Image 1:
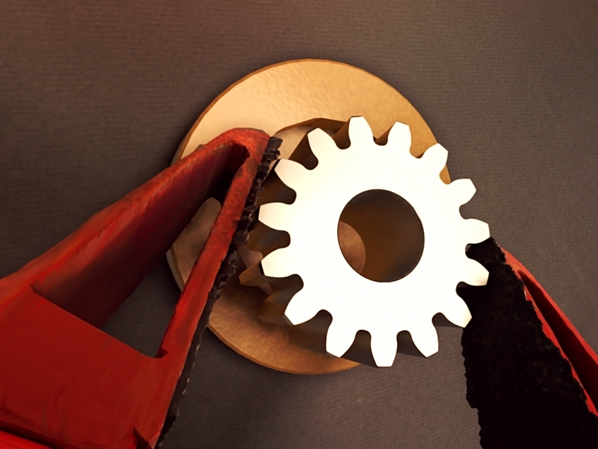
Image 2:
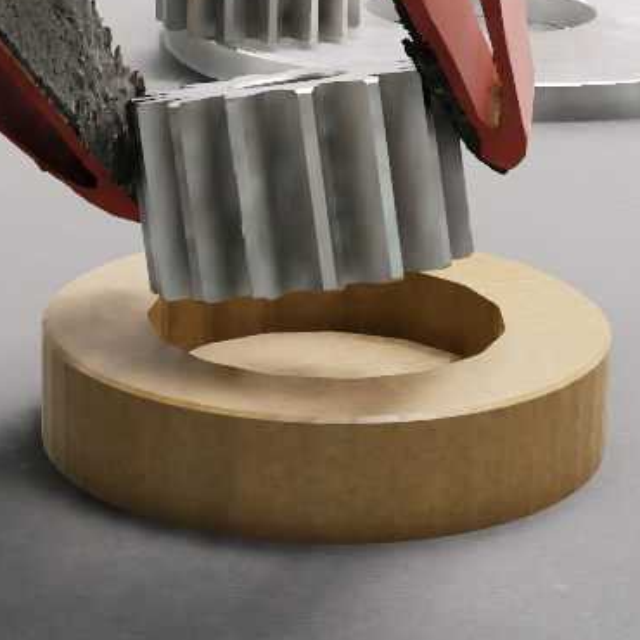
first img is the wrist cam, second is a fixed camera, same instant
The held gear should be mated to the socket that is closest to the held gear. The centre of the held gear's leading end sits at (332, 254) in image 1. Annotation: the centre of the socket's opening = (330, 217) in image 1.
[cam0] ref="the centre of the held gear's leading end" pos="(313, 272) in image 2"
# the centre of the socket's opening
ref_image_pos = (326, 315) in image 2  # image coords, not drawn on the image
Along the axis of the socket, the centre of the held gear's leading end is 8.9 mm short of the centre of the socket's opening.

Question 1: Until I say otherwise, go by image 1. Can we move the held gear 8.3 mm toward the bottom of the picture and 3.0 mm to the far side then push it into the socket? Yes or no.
No. That move goes the wrong way. Tilt the held gear's rear end 11 deg toward the bottom of the picture and 8 deg to the far side, pivoting on its leading end. Shift the held gear 8.3 mm toward the top of the picture and 3.0 mm to the far side. Then push it straight in.
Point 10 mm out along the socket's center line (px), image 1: (350, 217)
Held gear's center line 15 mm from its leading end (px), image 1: (358, 244)
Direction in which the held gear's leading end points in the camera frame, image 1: [-0.25, 0.19, 0.95]
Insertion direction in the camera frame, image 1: [-0.37, -0.01, 0.93]
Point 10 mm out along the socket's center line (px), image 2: (328, 244)
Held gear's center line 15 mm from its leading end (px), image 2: (298, 158)
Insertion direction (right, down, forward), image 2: [-0.03, 0.96, 0.27]
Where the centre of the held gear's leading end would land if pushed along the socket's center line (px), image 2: (311, 337)
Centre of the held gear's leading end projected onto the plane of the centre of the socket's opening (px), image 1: (316, 251)
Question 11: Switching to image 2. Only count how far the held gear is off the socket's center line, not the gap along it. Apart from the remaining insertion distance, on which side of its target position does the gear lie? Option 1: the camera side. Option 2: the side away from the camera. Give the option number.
1
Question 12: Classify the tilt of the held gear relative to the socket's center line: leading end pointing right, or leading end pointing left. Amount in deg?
9 deg right
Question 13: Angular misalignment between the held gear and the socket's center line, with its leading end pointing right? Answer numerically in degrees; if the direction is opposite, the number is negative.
9
